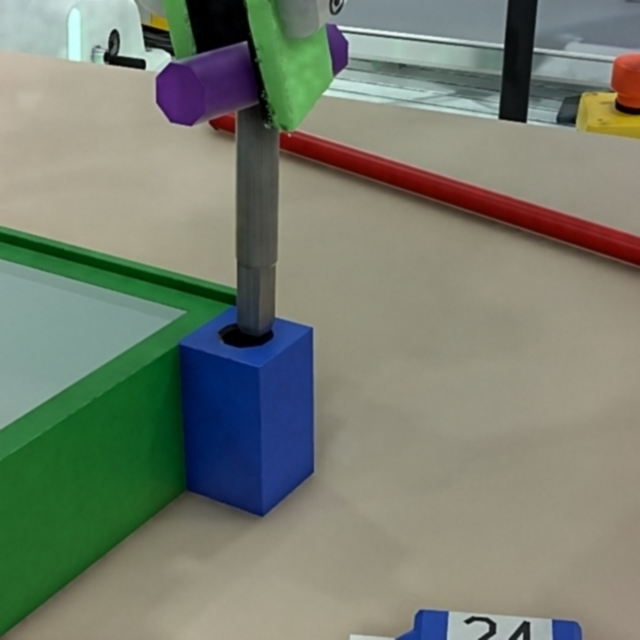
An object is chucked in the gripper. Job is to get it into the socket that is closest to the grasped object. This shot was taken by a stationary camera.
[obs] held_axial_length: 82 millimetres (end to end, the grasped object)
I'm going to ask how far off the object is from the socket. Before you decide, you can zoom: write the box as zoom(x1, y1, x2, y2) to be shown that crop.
zoom(200, 210, 370, 380)
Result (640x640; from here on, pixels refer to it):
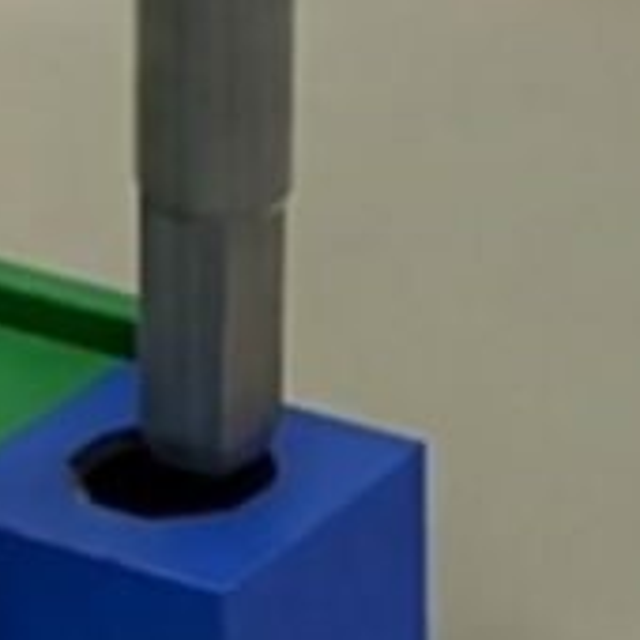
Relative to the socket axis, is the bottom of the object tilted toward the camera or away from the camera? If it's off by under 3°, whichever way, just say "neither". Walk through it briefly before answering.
If it were straight, the object would be seen about 63° from end-on
It's seen about 67° from end-on
Its tail end leans 67 - 63 = 4° away from the camera, so its bottom points toward the camera
=> toward
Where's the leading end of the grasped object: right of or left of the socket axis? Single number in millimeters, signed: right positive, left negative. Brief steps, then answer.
Bottom at (209, 458), socket at (171, 469)
Gap along the axis ≈ 1.5 mm
Pushed straight in, it lands at (210, 476)
Its miss has a component of 38.4 px right
Scale that way ≈ 13.37 px/mm
Offset = 38.4 / 13.37 = 2.9 mm
=> 2.9
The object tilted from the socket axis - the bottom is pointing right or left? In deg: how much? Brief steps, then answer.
Bottom at (209, 458)
30 mm back along its center line: (213, 77)
If it were straight, that would be at (200, 87)
The difference has a component of 13.4 px right
At about 13.84 px/mm, that's 13.4 / 13.84 = 1.0 mm
Its tail end leans asin(1.0 / 30) = 2° that way, so its bottom points left
=> left, 2°
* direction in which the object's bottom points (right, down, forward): [-0.03, 0.92, 0.38]
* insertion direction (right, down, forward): [0.00, 0.90, 0.44]
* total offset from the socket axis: 3.2 mm
